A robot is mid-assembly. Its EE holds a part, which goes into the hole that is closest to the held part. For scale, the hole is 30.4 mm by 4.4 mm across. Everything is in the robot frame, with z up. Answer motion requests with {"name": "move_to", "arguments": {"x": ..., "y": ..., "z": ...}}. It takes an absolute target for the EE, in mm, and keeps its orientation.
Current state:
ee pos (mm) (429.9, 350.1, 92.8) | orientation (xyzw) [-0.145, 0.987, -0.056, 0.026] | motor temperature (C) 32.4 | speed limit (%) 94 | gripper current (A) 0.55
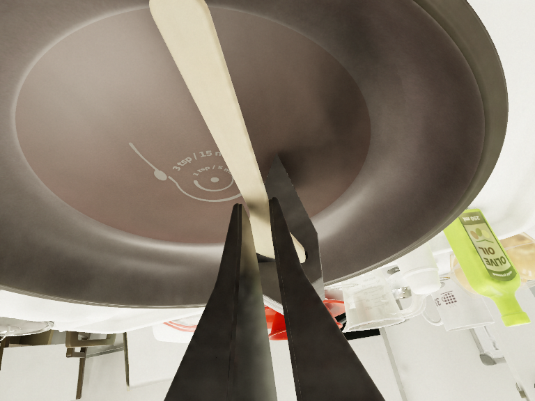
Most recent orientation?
[-0.145, 0.987, -0.056, 0.026]
